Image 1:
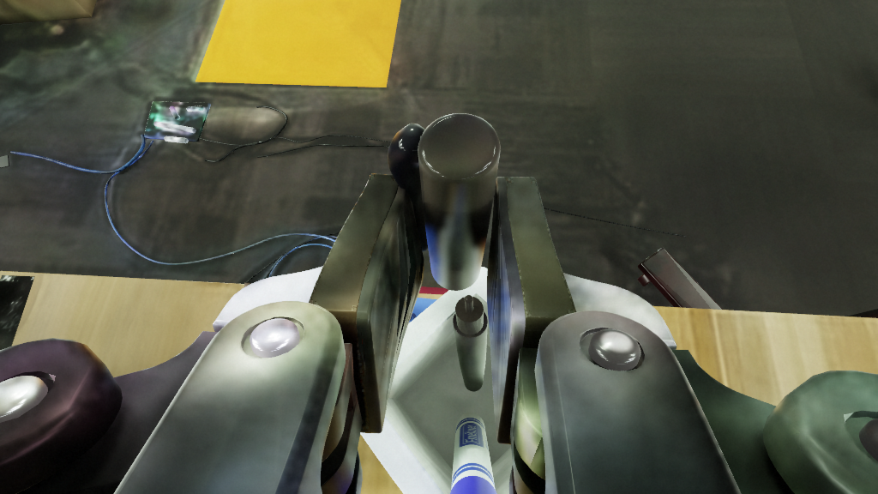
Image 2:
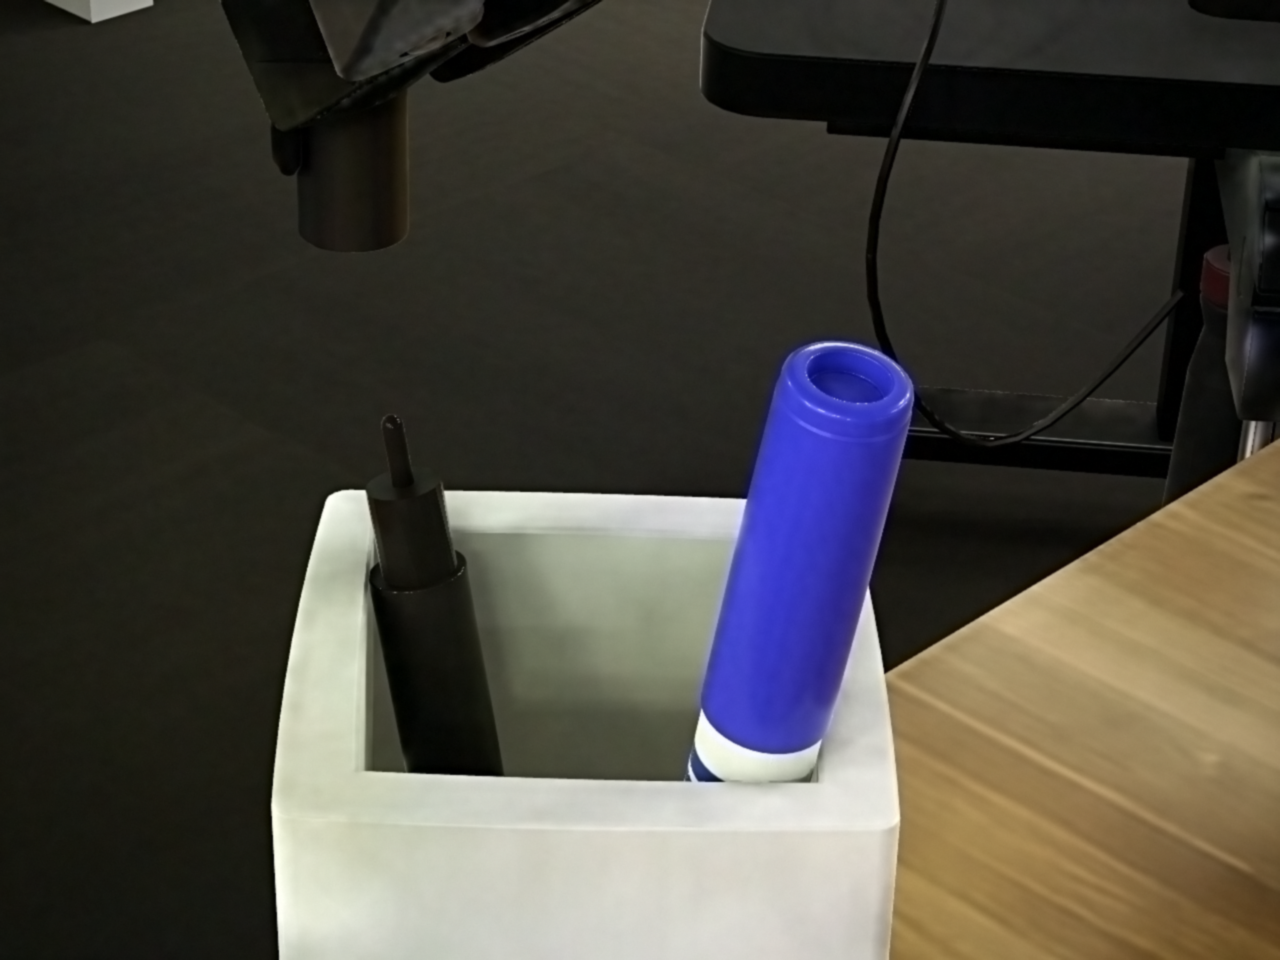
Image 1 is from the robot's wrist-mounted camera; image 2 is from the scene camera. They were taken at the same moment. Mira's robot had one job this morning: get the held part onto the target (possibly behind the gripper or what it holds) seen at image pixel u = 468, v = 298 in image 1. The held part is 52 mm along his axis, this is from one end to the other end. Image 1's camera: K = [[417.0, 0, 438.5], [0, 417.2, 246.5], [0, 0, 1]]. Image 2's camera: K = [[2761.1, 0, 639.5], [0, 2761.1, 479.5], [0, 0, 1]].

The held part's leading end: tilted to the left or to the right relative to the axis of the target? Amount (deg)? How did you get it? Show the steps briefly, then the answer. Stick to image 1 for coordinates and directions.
Leading end at (455, 267)
50 mm back along its center line: (457, 150)
If it were straight, that would be at (452, 155)
The difference has a component of 5.1 px to the right
At about 7.13 px/mm, that's 5.1 / 7.13 = 0.7 mm
Its top leans asin(0.7 / 50) = 1° that way, so its leading end points to the left
Final answer: 1° left
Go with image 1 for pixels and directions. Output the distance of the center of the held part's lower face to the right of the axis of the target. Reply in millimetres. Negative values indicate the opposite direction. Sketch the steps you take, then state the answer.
Leading end at (455, 267), target at (468, 298)
Gap along the axis ≈ 24.5 mm
Pushed straight on, it lands at (456, 292)
Its miss has a component of 12.3 px to the left
Scale that way ≈ 3.28 px/mm
Offset = 12.3 / 3.28 = 3.8 mm
Final answer: -3.8
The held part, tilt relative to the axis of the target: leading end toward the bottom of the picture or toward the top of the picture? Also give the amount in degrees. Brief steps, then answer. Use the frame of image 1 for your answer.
Leading end at (455, 267)
50 mm back along its center line: (457, 150)
If it were straight, that would be at (452, 155)
The difference has a component of 5.3 px toward the top of the picture
At about 6.08 px/mm, that's 5.3 / 6.08 = 0.9 mm
Its top leans asin(0.9 / 50) = 1° that way, so its leading end points toward the bottom of the picture
Final answer: 1° down
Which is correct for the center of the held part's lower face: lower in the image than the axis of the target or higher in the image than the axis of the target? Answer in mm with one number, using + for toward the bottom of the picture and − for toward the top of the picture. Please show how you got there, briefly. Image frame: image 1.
Leading end at (455, 267), target at (468, 298)
Gap along the axis ≈ 24.5 mm
Pushed straight on, it lands at (456, 292)
Its miss has a component of 5.9 px toward the top of the picture
Scale that way ≈ 3.19 px/mm
Offset = 5.9 / 3.19 = 1.8 mm
Final answer: -1.8
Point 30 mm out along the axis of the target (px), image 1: (471, 267)
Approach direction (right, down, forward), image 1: [0.05, 0.36, 0.93]
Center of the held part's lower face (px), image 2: (353, 231)
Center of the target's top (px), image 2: (391, 416)
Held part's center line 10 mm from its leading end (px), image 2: (351, 148)
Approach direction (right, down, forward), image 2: [-0.03, 0.87, 0.50]
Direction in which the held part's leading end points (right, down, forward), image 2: [-0.03, 0.88, 0.48]
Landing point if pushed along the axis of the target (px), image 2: (358, 422)
